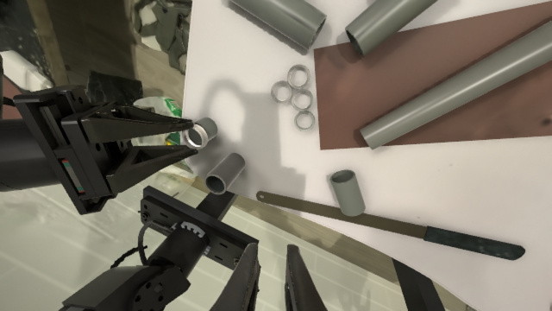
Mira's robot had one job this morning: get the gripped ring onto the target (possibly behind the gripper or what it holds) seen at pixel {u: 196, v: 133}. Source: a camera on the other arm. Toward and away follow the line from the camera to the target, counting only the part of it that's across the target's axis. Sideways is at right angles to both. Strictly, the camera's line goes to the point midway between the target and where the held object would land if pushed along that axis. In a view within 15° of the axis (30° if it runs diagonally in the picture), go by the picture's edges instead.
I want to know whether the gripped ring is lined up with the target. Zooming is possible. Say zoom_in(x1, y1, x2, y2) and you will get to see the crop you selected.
zoom_in(160, 80, 260, 180)
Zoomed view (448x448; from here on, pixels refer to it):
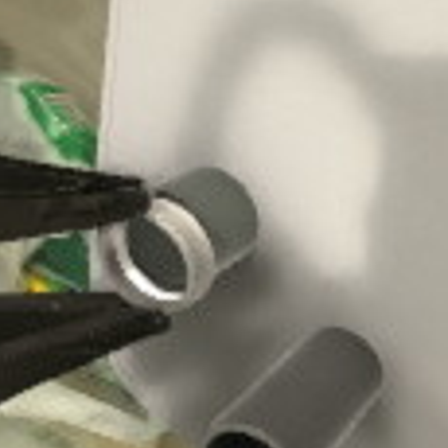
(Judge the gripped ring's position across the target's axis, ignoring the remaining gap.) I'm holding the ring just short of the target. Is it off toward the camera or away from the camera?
It's off toward the camera.
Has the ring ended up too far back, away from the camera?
No
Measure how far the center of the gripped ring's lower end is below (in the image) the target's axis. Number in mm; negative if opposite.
+2.1
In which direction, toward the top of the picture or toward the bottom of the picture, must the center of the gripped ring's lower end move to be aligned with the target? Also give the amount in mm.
Up, 2.1 mm
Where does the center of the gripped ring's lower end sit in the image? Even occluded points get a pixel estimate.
[166, 251]
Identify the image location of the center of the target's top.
[165, 241]
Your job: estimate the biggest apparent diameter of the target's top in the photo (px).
113 px
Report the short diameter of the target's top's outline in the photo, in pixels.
81 px
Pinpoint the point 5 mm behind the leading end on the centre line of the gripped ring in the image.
[153, 258]
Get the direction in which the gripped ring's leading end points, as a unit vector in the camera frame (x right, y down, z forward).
[0.27, -0.43, 0.86]
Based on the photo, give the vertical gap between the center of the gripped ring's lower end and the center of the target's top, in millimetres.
6.2 mm
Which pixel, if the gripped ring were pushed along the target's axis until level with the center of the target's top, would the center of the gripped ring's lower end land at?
[182, 242]
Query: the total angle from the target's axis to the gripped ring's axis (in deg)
1°
